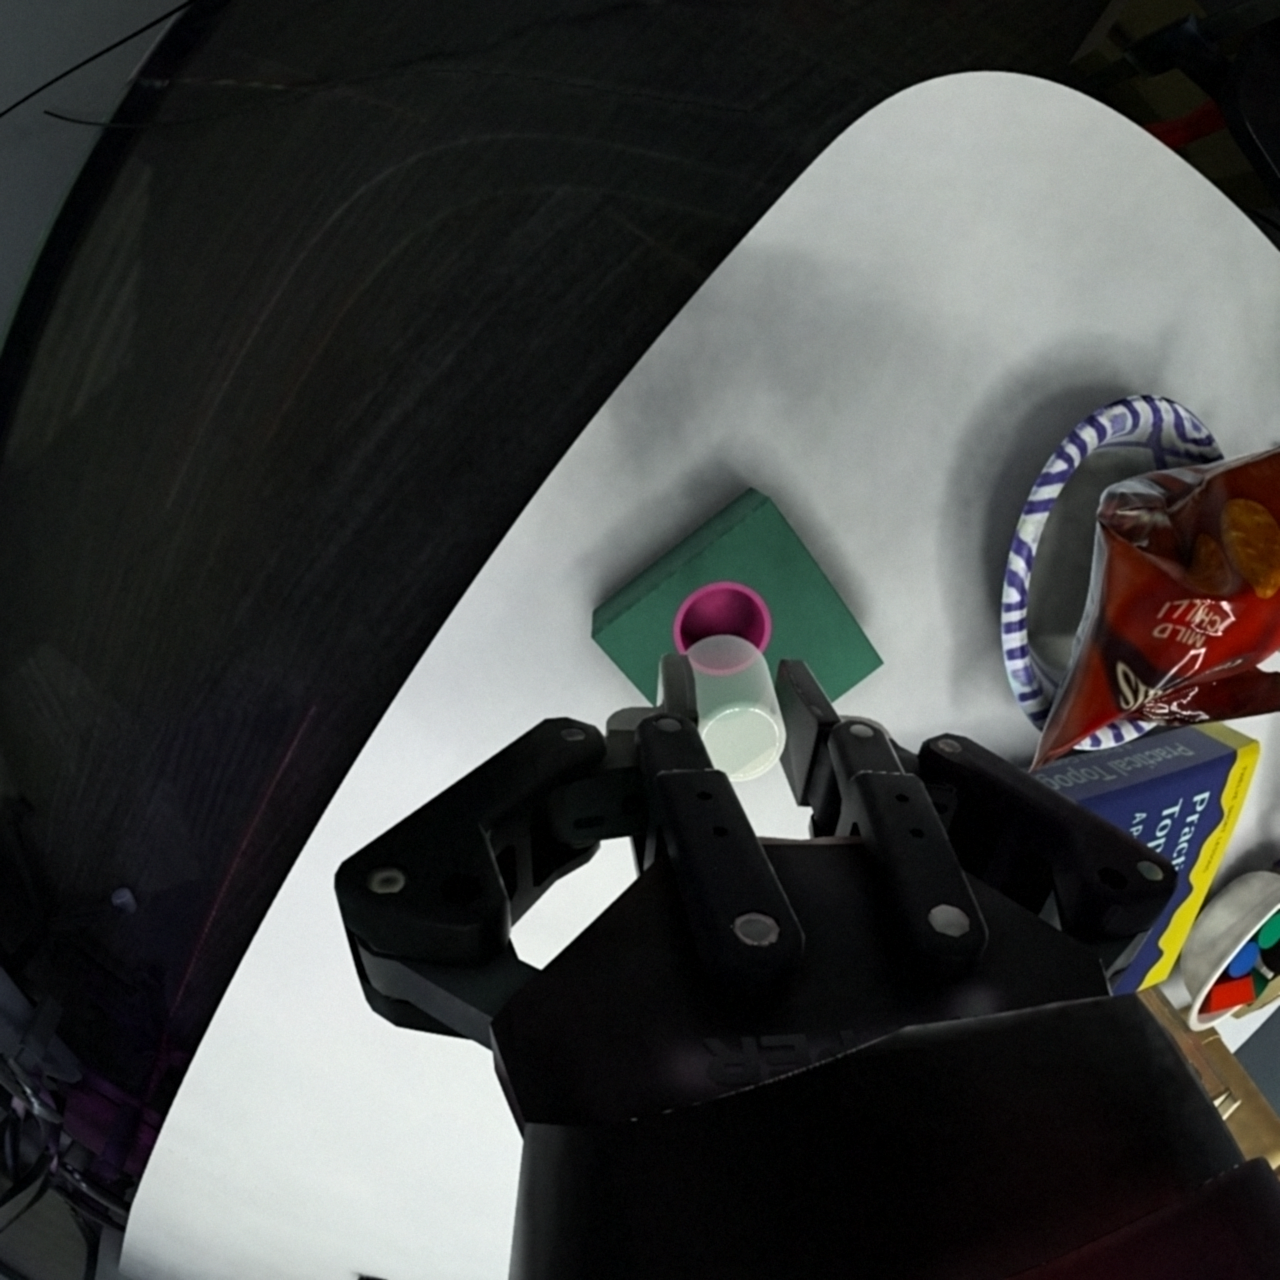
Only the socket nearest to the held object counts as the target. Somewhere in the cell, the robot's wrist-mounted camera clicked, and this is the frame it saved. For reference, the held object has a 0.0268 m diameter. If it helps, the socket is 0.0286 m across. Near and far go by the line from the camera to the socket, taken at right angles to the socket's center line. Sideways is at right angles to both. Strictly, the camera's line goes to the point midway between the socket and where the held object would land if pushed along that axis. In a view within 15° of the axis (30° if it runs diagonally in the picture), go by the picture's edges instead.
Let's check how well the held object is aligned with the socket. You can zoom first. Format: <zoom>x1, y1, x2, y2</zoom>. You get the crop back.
<zoom>580, 530, 820, 770</zoom>
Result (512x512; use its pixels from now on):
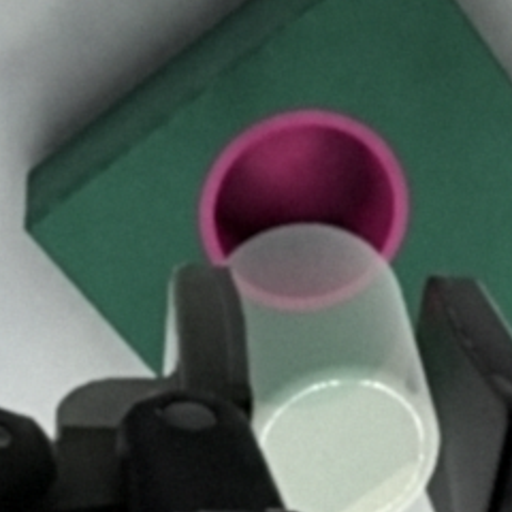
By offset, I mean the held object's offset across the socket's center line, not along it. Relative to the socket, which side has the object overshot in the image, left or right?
Left
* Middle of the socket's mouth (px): (305, 213)
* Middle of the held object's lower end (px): (301, 318)
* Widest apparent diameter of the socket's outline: 184 px
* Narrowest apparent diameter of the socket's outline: 170 px
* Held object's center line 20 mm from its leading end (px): (322, 390)
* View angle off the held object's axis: 26.3°
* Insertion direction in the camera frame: [-0.05, -0.35, 0.94]
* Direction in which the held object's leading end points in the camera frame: [-0.01, -0.37, 0.93]
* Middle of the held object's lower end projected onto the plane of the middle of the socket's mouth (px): (263, 225)
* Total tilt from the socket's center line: 2.6°
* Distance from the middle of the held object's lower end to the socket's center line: 6.8 mm
